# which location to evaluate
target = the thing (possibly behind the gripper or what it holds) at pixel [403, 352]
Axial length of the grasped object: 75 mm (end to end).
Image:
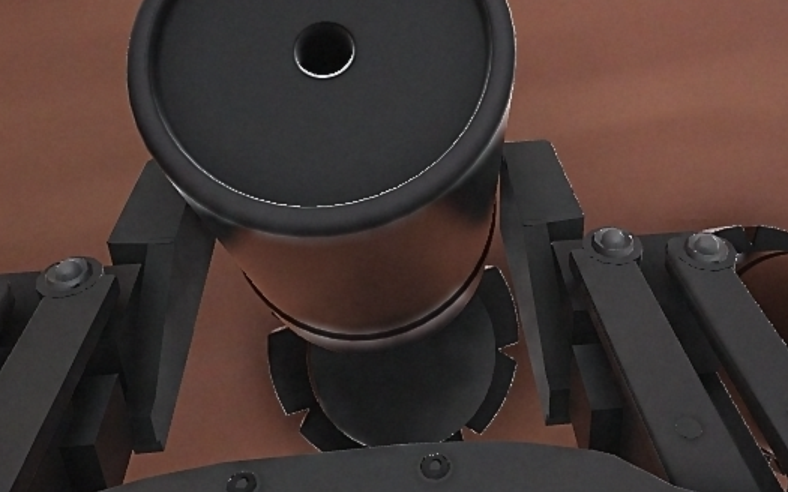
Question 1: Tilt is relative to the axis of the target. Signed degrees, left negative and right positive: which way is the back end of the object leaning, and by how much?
-5°
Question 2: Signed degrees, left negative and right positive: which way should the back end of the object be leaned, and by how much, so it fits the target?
+5°
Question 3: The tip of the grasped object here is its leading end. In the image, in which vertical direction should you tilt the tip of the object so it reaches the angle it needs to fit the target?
Up
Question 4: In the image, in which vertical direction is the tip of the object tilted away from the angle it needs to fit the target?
Down
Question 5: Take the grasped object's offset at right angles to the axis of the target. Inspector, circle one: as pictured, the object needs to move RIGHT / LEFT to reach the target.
Right
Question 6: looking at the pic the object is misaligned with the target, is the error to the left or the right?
to the left
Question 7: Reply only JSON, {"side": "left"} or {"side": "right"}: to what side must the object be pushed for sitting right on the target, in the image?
{"side": "right"}
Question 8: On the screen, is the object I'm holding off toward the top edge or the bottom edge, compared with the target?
top
